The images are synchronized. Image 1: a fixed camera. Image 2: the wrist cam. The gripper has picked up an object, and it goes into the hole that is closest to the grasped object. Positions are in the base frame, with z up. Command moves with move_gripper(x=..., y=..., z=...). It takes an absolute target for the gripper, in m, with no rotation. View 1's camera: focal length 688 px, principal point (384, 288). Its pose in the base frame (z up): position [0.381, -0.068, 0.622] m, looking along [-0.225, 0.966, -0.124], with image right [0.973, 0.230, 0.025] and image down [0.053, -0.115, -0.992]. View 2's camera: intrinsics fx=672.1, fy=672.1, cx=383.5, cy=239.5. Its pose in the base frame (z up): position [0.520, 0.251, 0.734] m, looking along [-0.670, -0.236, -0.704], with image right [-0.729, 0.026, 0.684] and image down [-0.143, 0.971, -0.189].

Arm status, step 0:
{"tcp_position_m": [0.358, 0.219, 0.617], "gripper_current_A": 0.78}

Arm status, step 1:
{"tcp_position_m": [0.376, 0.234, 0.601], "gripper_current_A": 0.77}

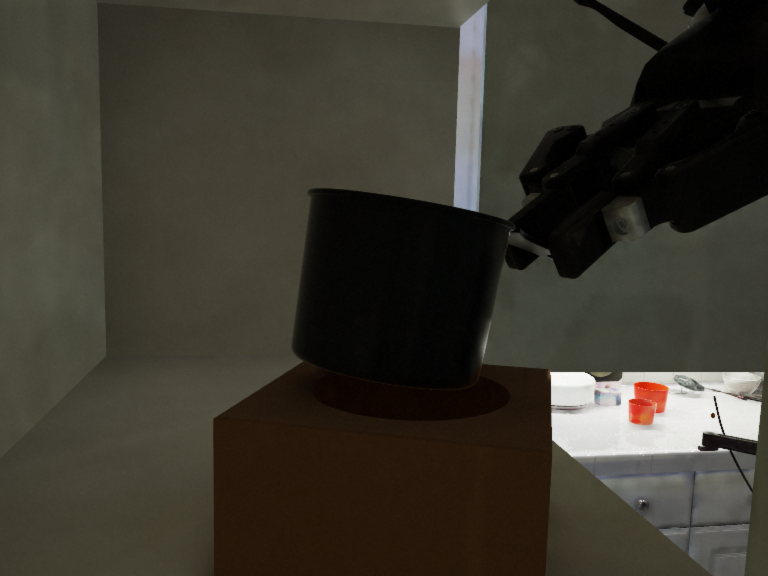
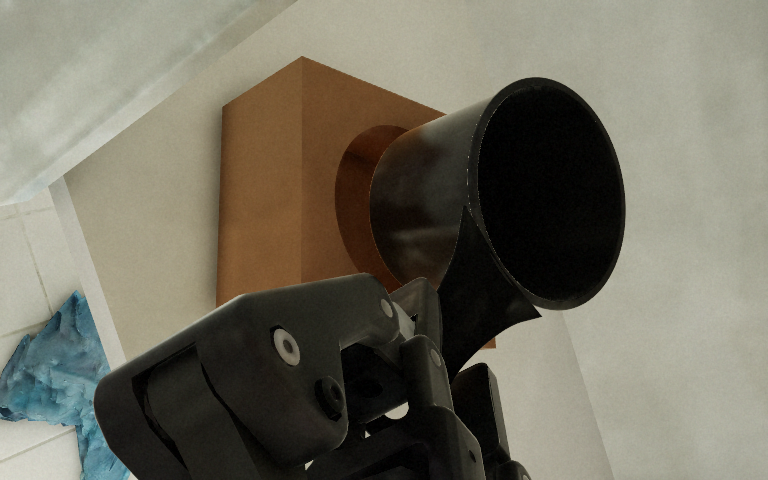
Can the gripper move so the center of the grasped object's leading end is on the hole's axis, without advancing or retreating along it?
move_gripper(x=0.386, y=0.234, z=0.601)

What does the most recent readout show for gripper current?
0.77 A
